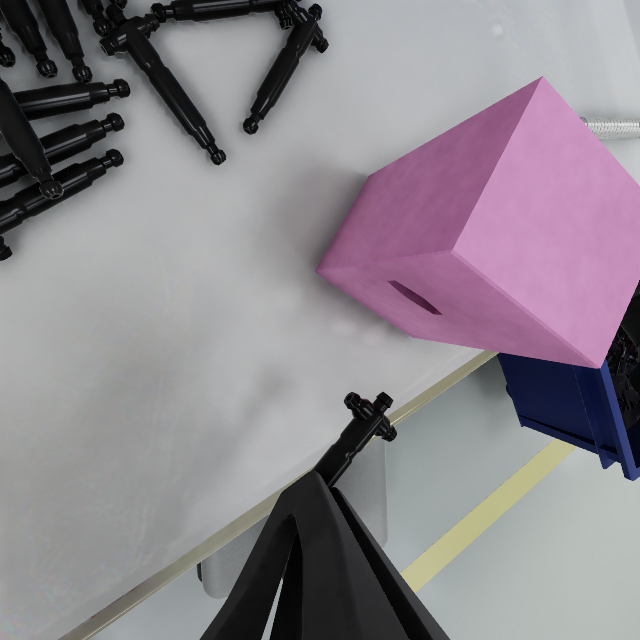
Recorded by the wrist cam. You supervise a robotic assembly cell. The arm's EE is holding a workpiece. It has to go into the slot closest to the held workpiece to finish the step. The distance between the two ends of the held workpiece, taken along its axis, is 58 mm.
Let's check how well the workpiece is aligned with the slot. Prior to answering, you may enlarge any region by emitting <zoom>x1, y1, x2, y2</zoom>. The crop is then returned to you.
<zoom>260, 230, 560, 530</zoom>
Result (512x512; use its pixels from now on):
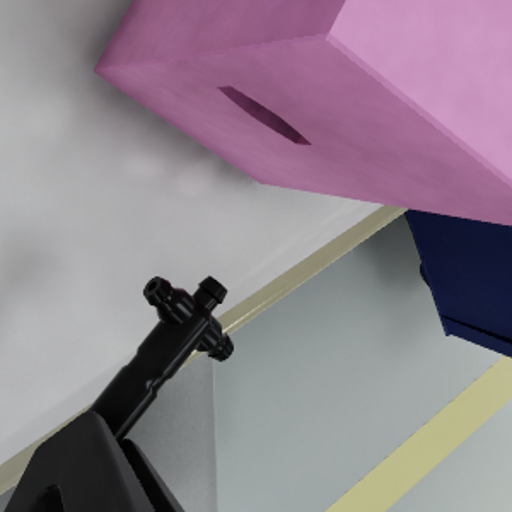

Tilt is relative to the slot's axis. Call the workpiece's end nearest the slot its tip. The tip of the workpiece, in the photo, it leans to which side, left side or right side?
right

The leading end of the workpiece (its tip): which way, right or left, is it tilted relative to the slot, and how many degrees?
Right, 11°

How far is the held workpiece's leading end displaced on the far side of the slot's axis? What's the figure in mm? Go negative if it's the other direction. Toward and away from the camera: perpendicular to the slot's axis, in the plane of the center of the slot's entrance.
+2.4

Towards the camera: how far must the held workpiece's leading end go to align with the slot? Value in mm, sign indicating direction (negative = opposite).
+2.4

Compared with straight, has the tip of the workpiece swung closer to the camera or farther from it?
farther
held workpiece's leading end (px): [218, 283]
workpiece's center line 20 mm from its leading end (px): [151, 366]
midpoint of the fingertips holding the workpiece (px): [86, 444]
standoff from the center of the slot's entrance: 32.7 mm
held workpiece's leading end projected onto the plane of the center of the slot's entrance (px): [295, 134]
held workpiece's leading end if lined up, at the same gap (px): [186, 265]
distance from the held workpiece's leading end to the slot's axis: 7.2 mm
